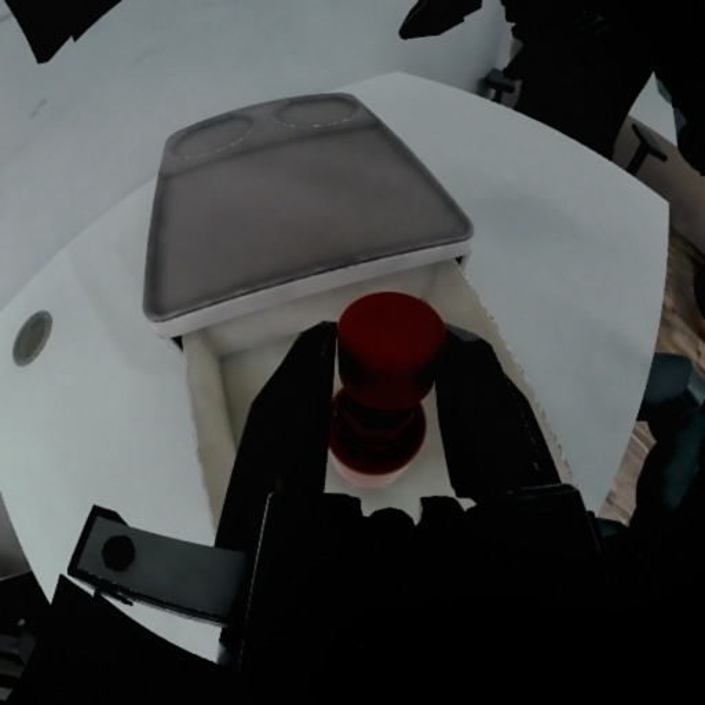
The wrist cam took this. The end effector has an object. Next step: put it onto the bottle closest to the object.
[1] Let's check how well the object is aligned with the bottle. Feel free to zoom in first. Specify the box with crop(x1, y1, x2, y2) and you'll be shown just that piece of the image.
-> crop(280, 280, 470, 470)
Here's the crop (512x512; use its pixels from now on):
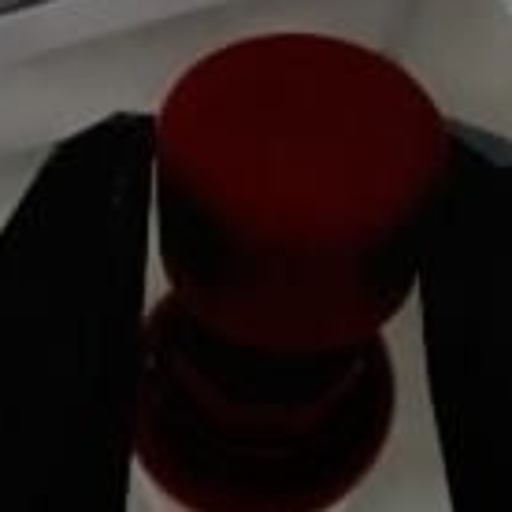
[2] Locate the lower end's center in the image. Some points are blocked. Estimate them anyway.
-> [290, 242]
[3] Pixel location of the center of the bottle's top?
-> [274, 307]
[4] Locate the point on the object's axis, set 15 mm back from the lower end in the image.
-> [302, 154]
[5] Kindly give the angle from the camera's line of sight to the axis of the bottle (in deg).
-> 21°
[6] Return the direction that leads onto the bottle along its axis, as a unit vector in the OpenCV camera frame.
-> [0.01, 0.47, 0.88]
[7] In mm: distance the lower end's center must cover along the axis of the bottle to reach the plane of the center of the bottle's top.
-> 6 mm
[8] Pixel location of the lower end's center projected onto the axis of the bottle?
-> [277, 289]
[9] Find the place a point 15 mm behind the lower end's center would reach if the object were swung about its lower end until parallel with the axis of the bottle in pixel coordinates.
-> [301, 180]
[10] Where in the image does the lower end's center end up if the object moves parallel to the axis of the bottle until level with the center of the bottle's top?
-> [286, 262]
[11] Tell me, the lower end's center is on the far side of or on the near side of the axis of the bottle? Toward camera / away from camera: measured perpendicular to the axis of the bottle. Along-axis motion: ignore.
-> far side
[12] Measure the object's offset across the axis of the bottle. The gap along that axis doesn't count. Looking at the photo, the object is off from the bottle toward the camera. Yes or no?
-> No
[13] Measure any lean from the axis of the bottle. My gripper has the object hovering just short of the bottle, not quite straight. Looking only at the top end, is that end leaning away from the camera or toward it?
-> Away from the camera.
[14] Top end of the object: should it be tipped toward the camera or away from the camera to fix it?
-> toward
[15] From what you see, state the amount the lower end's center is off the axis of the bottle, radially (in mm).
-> 6 mm
